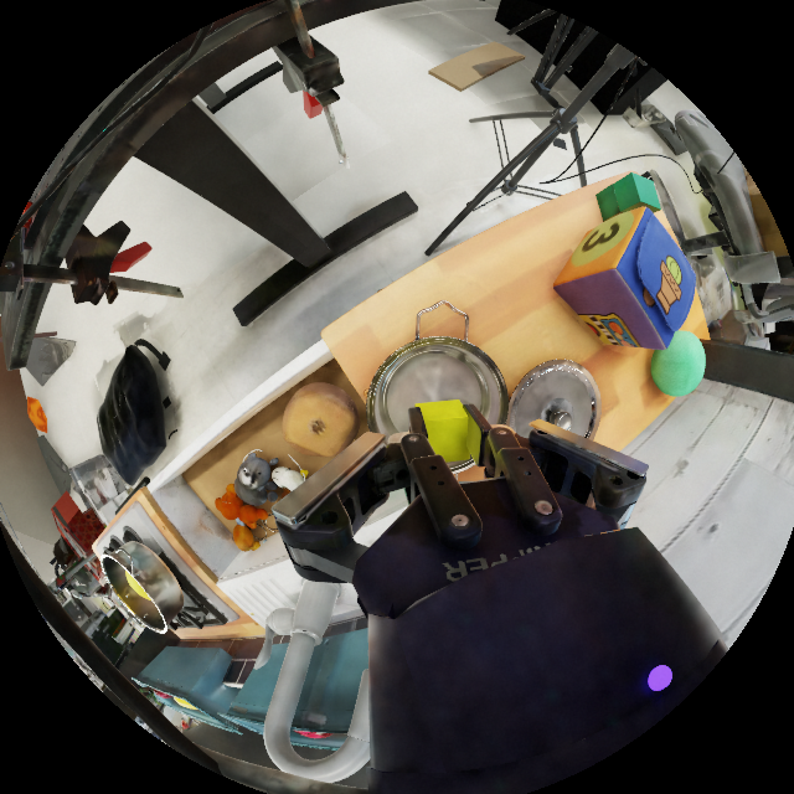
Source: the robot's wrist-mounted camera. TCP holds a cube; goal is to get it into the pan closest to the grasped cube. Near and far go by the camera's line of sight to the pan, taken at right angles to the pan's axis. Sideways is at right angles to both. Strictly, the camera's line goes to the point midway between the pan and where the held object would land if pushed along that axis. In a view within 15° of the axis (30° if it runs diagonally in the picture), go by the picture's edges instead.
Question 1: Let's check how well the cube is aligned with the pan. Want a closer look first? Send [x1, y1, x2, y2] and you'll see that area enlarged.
[320, 300, 580, 560]
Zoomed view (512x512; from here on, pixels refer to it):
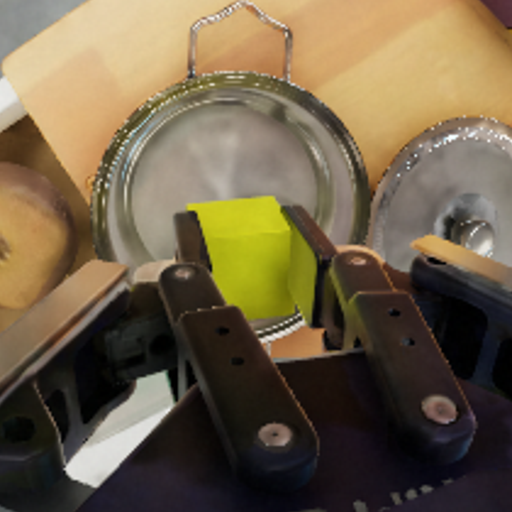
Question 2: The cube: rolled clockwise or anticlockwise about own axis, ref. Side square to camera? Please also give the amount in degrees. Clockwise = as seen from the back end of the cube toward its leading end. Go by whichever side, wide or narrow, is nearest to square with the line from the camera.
17° clockwise
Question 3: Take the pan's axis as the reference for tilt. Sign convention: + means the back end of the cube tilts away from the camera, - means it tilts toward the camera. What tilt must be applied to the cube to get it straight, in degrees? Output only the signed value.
-10
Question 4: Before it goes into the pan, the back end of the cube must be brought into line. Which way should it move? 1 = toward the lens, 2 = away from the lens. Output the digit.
1
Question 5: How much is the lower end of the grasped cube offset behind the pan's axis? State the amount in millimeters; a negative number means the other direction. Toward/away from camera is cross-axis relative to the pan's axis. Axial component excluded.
3.5
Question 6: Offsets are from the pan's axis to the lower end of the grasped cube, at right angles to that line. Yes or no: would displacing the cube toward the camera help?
Yes
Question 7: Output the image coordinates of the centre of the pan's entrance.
(235, 217)
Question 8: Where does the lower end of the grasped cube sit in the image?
(231, 239)
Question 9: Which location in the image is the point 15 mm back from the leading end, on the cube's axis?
(239, 260)
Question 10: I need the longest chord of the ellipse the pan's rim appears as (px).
274
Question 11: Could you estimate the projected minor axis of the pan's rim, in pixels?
263
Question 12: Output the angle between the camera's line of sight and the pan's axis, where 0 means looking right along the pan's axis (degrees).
16
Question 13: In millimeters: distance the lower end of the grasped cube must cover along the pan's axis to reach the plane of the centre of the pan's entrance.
Unclear at this size: about 4 to 25 mm. A closer look would help.
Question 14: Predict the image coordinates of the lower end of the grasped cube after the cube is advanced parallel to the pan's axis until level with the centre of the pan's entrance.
(228, 231)
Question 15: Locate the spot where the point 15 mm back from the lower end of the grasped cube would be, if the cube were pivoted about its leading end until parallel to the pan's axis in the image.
(237, 253)
